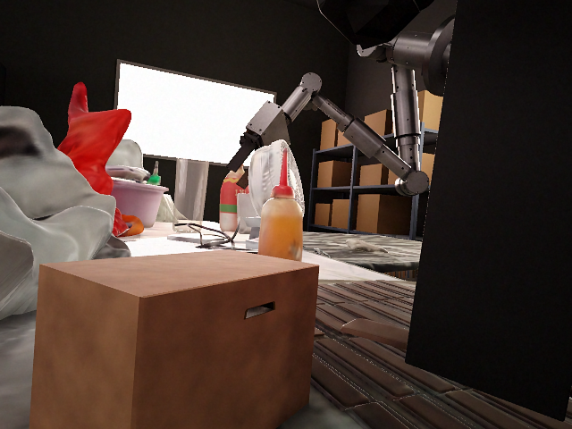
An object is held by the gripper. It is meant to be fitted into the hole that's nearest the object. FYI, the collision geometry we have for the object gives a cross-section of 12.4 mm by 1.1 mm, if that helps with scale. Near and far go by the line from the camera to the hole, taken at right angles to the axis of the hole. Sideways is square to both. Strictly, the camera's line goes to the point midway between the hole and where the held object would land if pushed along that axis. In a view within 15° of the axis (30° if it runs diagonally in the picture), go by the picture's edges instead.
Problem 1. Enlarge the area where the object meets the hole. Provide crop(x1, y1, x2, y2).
crop(180, 209, 400, 429)
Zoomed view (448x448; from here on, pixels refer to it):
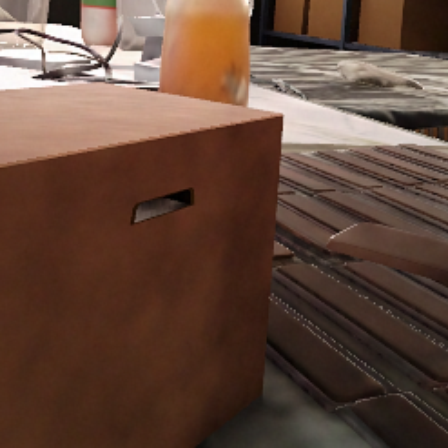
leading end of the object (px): (341, 231)
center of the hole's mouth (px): (164, 204)
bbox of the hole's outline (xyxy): [135, 190, 190, 222]
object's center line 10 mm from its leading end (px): (418, 252)
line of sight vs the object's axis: 68°
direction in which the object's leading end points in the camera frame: [-0.82, -0.08, 0.56]
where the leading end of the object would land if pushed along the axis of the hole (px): (156, 183)
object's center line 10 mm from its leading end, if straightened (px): (418, 251)
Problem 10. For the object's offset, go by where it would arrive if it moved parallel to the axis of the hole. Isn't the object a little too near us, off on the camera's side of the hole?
Yes
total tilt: 0°
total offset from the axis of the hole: 4.4 mm
